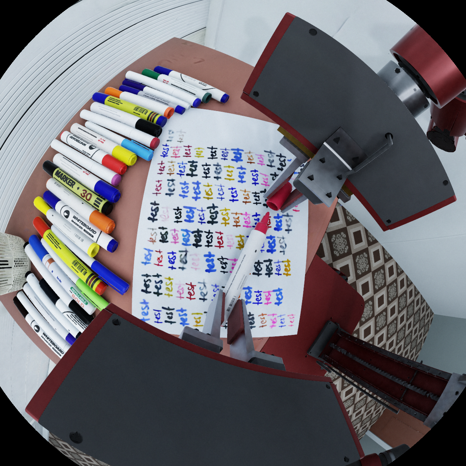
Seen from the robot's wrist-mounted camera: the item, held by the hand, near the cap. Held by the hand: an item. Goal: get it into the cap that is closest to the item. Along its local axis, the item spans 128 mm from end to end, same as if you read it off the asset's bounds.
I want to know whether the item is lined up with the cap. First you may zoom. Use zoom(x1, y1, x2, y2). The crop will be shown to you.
zoom(220, 150, 320, 250)
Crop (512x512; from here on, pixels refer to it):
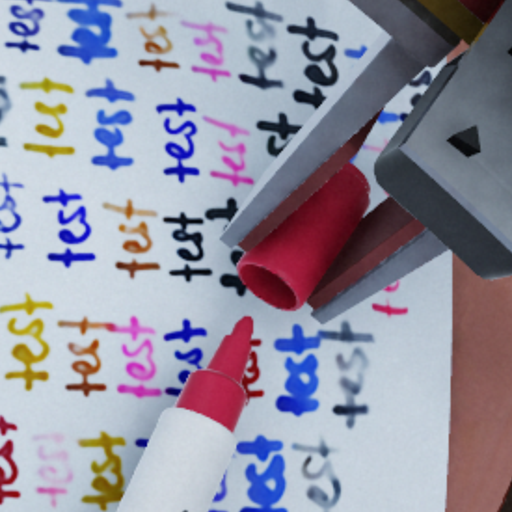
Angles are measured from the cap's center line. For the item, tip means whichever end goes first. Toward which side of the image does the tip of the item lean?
Left
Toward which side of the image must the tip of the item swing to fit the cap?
Right
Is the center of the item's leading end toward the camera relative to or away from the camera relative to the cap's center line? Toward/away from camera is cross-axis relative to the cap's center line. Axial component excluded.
Away
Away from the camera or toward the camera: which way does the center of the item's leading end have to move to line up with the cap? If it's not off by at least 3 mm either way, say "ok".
Toward
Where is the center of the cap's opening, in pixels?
(268, 286)
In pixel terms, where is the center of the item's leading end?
(249, 315)
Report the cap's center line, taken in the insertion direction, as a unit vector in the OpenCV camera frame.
[0.59, -0.79, 0.19]
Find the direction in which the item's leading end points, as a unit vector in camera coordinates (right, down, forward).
[0.43, -0.88, 0.22]
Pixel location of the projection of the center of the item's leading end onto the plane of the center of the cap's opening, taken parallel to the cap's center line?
(263, 295)
